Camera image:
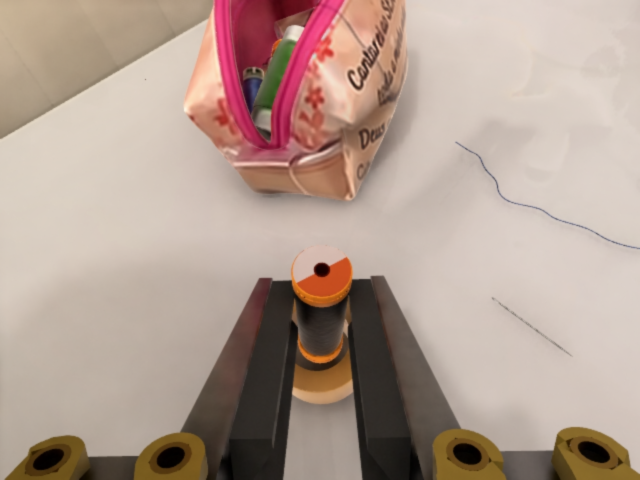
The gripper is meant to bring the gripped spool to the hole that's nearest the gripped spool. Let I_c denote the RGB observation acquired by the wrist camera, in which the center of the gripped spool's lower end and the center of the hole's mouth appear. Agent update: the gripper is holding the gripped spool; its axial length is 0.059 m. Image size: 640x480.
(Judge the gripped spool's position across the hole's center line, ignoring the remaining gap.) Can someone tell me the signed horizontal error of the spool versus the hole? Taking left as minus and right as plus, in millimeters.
+1 mm
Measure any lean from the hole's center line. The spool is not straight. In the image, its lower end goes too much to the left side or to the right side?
left
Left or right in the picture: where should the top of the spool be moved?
Left
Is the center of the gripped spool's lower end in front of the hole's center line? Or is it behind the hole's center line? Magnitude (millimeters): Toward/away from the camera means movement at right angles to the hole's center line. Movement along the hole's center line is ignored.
In front, 4 mm
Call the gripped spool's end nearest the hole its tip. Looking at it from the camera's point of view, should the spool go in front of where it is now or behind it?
behind
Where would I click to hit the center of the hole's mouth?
[316, 335]
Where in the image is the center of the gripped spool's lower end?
[320, 341]
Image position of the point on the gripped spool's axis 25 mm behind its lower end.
[320, 316]
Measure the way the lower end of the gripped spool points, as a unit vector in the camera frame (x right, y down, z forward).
[-0.01, 0.55, 0.84]
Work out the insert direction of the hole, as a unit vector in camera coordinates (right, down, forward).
[0.09, 0.53, 0.84]
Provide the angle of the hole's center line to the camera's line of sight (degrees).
20°
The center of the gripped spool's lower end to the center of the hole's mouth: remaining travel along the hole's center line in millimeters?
3 mm
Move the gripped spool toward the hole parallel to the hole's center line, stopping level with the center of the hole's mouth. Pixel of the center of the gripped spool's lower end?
[320, 343]
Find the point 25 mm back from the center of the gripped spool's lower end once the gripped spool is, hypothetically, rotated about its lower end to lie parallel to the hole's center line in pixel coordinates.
[314, 317]
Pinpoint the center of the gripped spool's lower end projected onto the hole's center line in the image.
[315, 333]
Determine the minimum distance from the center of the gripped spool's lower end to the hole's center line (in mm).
4 mm
